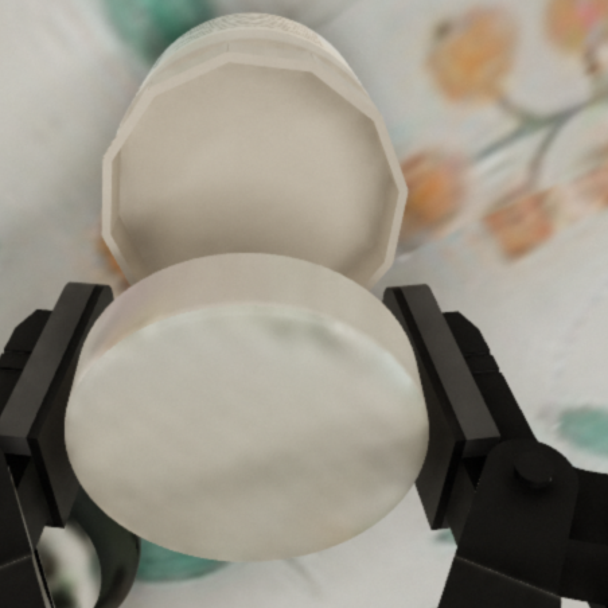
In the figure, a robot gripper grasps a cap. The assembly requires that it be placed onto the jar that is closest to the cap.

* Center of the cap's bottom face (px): x=248, y=396
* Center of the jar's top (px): x=253, y=213
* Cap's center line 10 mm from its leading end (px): x=247, y=440
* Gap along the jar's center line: 10.8 mm
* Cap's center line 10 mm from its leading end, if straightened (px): x=248, y=432
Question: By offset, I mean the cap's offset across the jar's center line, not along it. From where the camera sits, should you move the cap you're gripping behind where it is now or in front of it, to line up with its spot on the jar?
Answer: In front
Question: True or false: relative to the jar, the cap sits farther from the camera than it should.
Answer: True
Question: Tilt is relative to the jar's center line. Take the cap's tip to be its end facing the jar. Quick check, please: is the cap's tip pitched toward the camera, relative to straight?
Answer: Yes
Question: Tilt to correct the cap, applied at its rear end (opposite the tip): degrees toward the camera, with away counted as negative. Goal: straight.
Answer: 9°
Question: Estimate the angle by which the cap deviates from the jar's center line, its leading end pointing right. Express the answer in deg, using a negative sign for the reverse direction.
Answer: 1
